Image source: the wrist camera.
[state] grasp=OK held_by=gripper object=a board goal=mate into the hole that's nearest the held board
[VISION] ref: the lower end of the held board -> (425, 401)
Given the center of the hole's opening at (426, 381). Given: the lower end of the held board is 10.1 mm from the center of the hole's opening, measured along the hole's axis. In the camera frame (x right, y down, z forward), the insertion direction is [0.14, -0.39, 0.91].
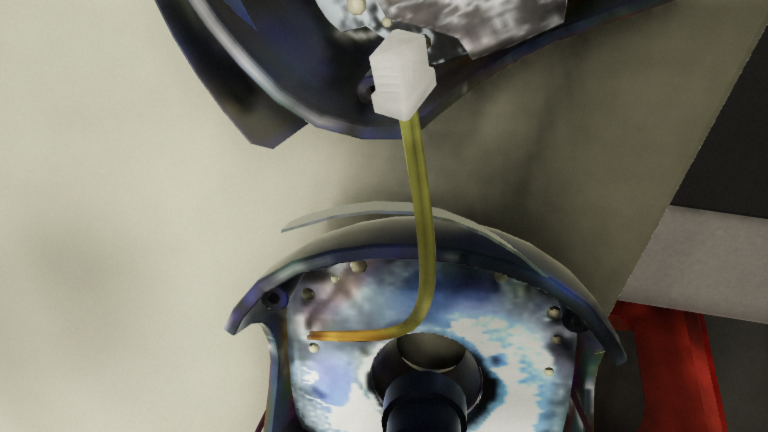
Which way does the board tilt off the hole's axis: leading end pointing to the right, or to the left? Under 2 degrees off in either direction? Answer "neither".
Left

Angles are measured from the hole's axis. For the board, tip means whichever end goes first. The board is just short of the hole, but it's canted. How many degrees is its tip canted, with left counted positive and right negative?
+4°

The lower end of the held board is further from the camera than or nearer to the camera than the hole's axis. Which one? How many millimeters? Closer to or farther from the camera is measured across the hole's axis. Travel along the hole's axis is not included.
Nearer, 3 mm

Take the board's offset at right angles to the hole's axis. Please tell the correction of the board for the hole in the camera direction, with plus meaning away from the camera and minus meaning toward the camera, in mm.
+3 mm
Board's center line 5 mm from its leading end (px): (424, 419)
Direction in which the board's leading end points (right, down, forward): [0.09, -0.43, 0.90]
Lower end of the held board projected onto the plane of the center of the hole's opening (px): (429, 371)
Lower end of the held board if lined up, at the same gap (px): (421, 412)
